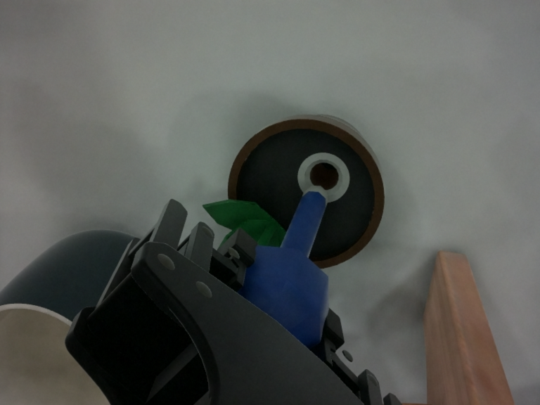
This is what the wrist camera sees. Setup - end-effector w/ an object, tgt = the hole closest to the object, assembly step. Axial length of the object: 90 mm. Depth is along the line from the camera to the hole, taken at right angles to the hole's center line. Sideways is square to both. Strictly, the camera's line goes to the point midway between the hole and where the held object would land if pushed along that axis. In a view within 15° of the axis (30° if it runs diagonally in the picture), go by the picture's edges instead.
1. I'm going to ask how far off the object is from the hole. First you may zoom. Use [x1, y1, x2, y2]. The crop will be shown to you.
[280, 130, 390, 240]
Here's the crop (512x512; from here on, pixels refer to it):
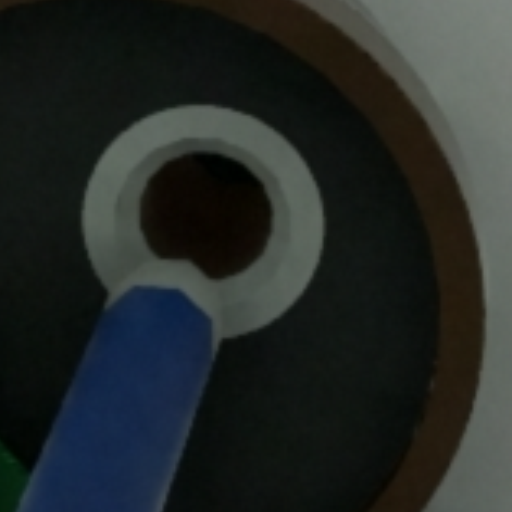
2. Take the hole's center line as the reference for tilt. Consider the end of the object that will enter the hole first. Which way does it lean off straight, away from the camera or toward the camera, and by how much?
Toward the camera, 10.6°
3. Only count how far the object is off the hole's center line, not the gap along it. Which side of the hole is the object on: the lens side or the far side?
the far side
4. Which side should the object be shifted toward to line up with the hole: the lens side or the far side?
the lens side
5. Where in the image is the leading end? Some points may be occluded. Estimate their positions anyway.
[171, 299]
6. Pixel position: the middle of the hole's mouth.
[202, 224]
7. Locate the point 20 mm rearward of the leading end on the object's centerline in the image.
[129, 409]
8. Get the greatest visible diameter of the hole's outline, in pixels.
167
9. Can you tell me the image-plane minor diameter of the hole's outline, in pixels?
158
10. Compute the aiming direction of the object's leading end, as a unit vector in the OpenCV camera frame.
[0.25, -0.48, 0.84]
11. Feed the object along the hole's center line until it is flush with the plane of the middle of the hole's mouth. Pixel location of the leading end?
[173, 295]
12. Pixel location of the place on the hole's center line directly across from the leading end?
[200, 228]
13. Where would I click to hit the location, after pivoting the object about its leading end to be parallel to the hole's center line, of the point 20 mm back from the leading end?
[140, 372]
